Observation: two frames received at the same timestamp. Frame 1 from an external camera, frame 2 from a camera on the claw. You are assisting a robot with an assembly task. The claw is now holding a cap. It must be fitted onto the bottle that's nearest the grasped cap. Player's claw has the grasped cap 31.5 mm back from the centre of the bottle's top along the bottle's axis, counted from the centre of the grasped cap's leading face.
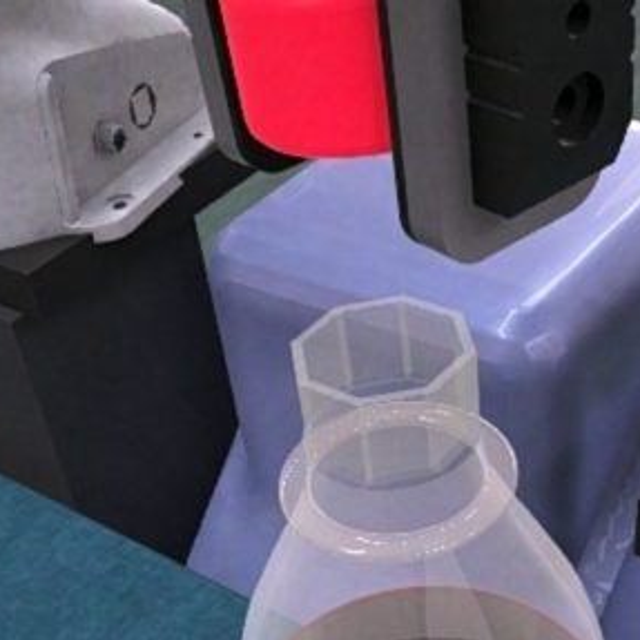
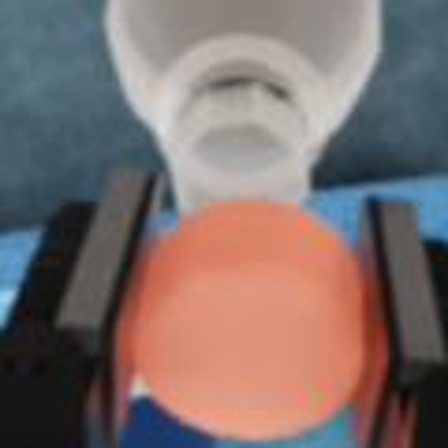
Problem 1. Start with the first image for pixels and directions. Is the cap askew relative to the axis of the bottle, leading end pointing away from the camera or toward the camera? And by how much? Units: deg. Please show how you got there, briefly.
If it were straight, the cap would be seen about 66° from end-on
It's seen about 69° from end-on
Its rear end leans 69 - 66 = 3° away from the camera, so its leading end points toward the camera
=> 3° toward
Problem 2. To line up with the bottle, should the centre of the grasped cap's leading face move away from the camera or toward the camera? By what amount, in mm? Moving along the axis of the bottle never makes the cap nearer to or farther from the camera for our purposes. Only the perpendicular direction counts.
0.0 mm
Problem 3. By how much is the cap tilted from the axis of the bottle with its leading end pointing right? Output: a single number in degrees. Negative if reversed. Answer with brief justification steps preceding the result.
Leading end at (380,104)
10 mm back along its center line: (367,9)
If it were straight, that would be at (371,10)
The difference has a component of 3.7 px left
At about 9.81 px/mm, that's 3.7 / 9.81 = 0.4 mm
Its rear end leans asin(0.4 / 10) = 2° that way, so its leading end points right
=> +2
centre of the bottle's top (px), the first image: (380,347)
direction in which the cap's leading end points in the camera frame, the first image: [0.19, 0.75, 0.63]
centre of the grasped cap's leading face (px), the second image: (253,283)
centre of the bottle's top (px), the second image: (240,179)
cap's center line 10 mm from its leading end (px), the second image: (249,328)
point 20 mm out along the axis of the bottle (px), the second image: (240,247)
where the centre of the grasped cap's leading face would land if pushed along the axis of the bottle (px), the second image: (251,168)
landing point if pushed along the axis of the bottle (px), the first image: (402,344)
